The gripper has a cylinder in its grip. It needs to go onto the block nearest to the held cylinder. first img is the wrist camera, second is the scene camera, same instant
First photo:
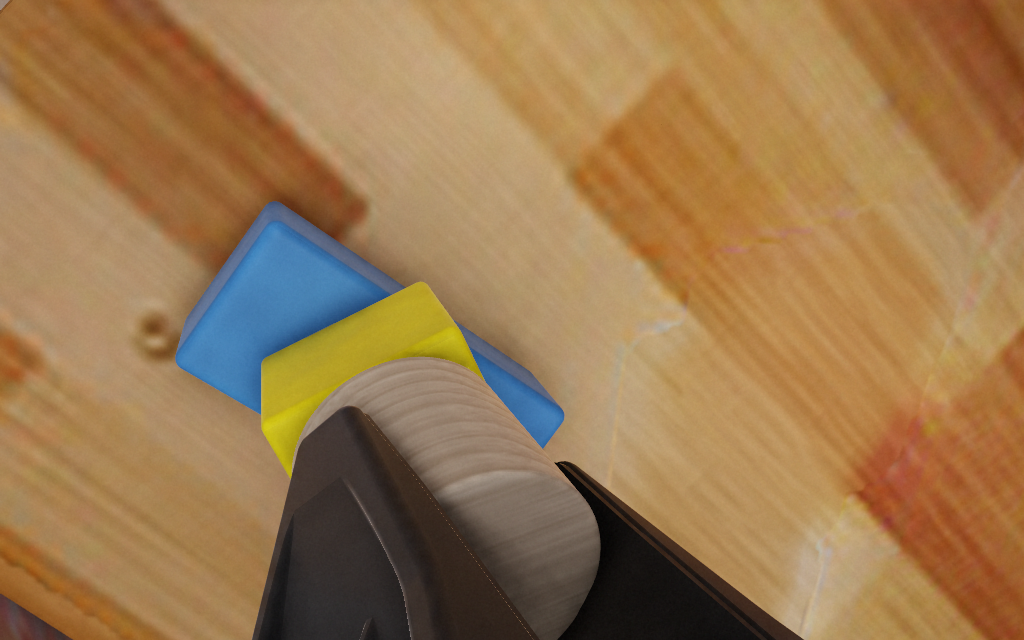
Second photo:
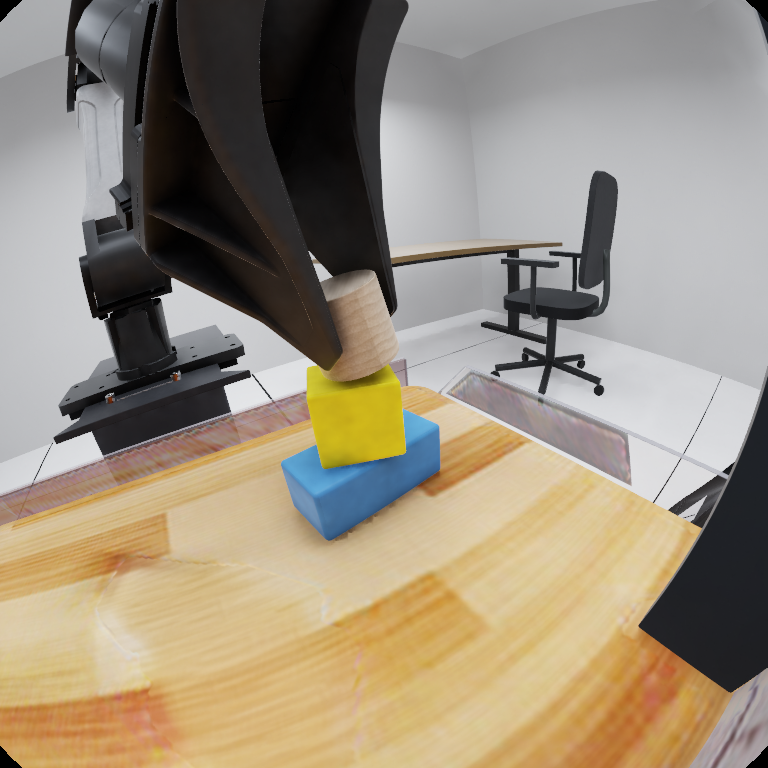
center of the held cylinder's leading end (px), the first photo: [402, 455]
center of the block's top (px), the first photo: [410, 470]
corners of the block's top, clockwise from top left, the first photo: [256, 426], [459, 324], [548, 510], [363, 608]
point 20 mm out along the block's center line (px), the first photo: [433, 535]
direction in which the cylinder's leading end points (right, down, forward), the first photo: [-0.41, -0.40, 0.82]
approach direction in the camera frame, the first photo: [-0.24, -0.26, 0.93]
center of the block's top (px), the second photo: [348, 372]
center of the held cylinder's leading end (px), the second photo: [360, 357]
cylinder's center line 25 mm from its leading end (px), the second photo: [336, 297]
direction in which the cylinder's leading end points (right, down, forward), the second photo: [0.30, 0.80, 0.51]
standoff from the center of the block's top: 5.3 mm
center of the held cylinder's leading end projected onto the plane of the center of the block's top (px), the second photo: [361, 370]
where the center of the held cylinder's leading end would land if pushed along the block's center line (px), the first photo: [397, 441]

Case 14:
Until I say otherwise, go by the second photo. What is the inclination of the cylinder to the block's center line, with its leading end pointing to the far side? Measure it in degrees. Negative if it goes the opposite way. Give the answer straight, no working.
6.4

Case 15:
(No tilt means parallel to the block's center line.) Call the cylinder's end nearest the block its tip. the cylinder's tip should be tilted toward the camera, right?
yes

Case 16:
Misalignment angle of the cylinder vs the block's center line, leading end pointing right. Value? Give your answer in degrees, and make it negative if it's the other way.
12.5

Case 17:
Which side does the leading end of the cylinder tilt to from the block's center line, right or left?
right

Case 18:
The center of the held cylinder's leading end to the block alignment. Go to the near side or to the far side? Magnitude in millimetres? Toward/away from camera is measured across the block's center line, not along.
0.0 mm
